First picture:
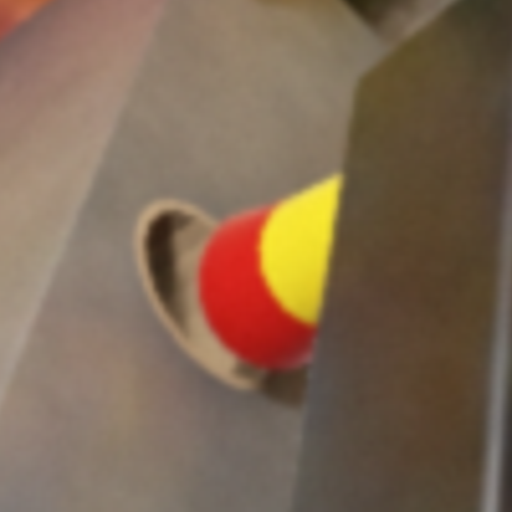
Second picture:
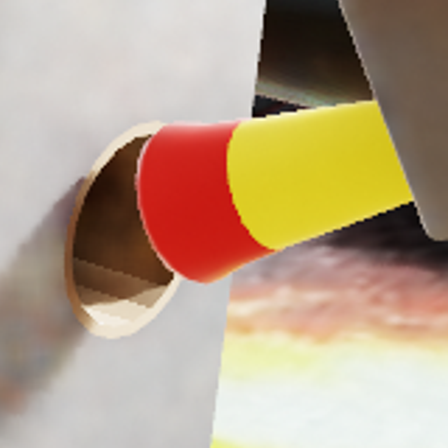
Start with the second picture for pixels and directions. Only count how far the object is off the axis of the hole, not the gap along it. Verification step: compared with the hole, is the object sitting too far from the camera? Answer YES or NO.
NO

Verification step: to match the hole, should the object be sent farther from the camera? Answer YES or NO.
YES

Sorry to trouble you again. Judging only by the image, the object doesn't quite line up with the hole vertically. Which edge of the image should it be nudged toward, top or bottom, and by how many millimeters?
Bottom, 2.6 mm

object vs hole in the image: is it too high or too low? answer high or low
high

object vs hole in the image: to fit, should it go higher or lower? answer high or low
low

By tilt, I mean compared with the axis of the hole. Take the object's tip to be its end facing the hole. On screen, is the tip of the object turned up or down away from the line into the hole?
down
